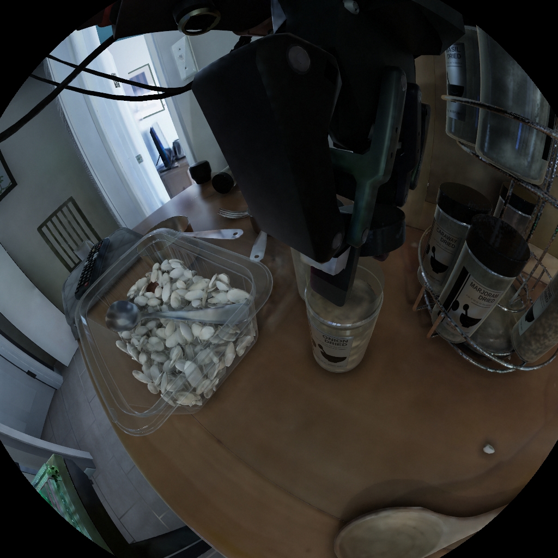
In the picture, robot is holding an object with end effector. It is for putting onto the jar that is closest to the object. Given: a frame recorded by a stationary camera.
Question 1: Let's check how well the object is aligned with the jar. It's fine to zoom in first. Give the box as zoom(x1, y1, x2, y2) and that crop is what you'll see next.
zoom(250, 180, 450, 380)
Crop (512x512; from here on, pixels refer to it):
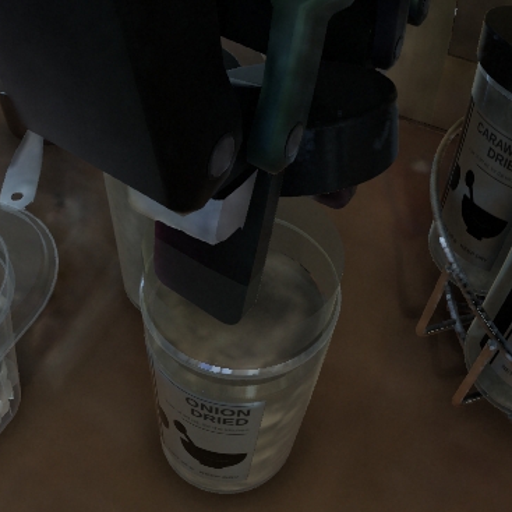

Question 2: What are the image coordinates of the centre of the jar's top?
(243, 246)

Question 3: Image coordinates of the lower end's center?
(289, 147)

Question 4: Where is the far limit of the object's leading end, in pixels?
(292, 110)

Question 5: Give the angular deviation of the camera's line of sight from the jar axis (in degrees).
42

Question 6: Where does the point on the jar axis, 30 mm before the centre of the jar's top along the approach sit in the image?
(248, 114)

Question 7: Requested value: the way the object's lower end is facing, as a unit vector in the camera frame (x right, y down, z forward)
[0.23, 0.84, 0.49]

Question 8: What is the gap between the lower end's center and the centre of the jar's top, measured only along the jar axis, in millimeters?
8.8

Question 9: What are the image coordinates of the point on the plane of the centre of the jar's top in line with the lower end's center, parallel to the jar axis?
(286, 179)

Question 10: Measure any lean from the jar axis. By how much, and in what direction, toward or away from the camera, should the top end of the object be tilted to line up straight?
15° toward the camera

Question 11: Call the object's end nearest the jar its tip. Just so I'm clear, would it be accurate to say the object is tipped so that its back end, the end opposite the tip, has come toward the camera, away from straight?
No

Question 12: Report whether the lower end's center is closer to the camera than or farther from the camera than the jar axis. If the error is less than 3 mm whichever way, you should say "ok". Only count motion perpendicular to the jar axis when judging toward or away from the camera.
Farther

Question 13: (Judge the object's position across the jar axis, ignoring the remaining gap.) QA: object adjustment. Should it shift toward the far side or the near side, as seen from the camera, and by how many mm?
Near side, 20.1 mm

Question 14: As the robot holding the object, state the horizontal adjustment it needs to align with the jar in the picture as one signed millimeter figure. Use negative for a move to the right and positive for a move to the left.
+7.6 mm

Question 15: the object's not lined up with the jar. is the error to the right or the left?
to the right

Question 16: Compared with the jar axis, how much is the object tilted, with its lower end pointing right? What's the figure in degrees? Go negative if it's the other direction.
8

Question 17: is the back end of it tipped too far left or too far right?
left
